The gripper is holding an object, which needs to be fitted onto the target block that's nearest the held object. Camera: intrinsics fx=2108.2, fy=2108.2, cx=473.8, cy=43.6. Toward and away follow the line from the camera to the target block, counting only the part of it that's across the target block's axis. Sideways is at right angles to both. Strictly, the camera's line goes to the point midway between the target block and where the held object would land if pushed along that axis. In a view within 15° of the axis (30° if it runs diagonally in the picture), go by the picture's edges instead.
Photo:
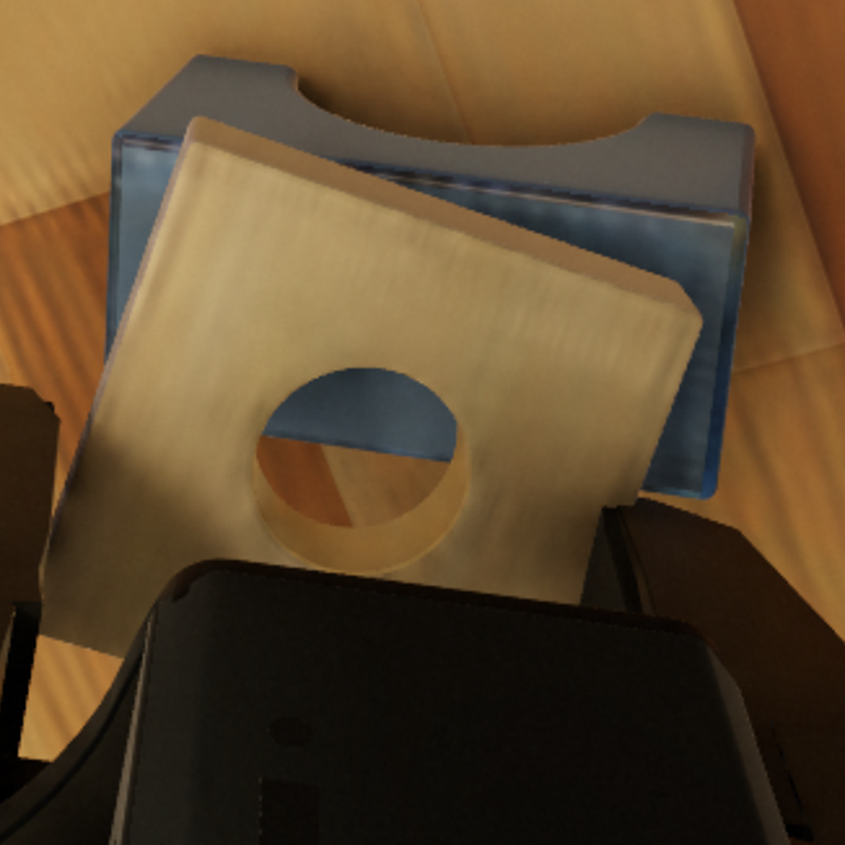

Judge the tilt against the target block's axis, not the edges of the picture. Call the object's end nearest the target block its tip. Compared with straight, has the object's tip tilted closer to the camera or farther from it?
Farther from the camera.
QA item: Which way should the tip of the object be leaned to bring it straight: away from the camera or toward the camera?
The tip should be leaned 11° toward the camera.
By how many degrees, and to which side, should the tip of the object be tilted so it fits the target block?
11° to the right
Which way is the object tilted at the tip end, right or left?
Left
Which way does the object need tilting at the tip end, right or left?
Right
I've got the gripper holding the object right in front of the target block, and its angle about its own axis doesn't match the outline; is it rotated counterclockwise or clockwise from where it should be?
It's rotated 15° clockwise from where it should be.
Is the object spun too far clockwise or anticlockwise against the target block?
clockwise
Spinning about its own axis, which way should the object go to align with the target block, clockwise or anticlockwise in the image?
It should go anticlockwise.
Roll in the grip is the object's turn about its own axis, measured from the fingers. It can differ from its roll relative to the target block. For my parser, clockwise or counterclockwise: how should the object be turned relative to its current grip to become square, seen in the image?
counterclockwise
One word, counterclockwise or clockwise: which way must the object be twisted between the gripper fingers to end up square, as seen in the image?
counterclockwise
